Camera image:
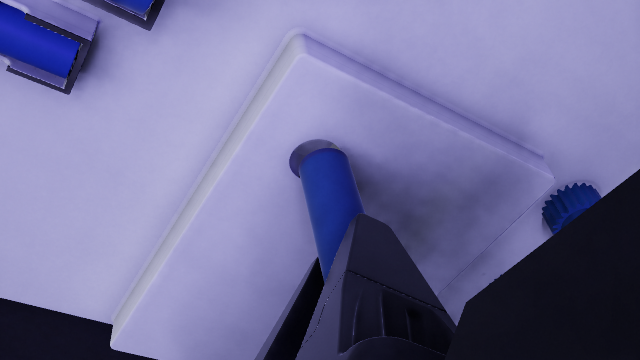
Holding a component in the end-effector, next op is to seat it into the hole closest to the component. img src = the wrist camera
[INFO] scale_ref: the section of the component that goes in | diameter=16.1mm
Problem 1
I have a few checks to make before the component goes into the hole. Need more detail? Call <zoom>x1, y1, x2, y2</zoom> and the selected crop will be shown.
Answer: <zoom>240, 110, 430, 300</zoom>
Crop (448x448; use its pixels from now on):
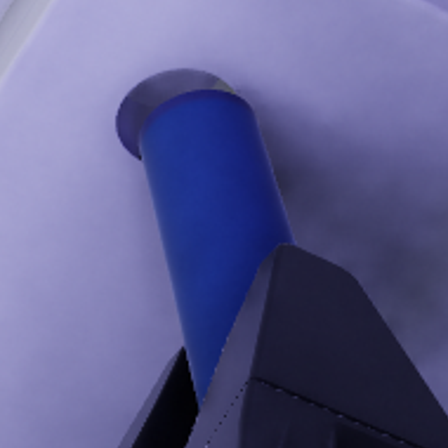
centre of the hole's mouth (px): [179, 120]
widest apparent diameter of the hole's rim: 124 px
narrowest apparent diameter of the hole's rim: 97 px
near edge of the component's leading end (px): [189, 88]
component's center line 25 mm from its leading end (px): [235, 274]
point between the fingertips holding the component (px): [261, 302]
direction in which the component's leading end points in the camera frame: [-0.18, -0.71, 0.68]
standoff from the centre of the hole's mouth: 2.6 mm
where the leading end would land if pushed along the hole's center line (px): [194, 118]
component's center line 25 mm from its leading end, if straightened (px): [223, 261]

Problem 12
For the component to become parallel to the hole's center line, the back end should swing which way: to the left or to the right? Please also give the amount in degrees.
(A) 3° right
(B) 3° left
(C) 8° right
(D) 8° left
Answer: B

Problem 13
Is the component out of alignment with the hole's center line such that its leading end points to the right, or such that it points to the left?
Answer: left

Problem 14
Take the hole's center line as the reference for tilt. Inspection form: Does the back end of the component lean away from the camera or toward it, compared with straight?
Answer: The back end leans 6° away from the camera.
